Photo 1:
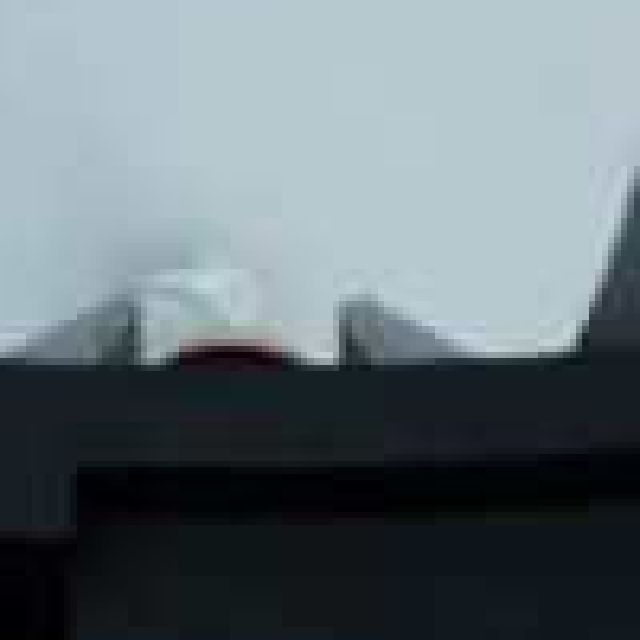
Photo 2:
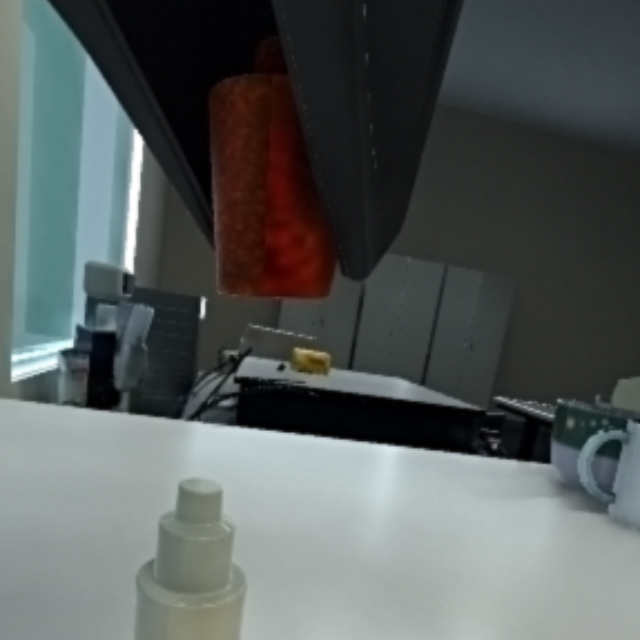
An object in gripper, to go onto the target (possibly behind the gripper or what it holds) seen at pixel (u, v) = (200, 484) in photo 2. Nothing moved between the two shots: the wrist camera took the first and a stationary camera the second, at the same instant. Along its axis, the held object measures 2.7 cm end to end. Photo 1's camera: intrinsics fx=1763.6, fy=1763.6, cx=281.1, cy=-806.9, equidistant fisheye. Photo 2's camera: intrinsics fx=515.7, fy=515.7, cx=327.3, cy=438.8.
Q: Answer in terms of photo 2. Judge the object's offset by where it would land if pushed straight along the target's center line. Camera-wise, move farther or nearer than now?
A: Farther

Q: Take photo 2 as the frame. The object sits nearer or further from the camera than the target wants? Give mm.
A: Nearer, 7.2 mm.

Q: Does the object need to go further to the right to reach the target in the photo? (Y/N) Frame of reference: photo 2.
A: N

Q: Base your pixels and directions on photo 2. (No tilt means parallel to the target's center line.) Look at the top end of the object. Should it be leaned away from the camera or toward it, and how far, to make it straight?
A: Away from the camera, 4 degrees

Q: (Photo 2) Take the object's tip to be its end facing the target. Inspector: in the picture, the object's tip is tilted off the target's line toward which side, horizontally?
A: Right
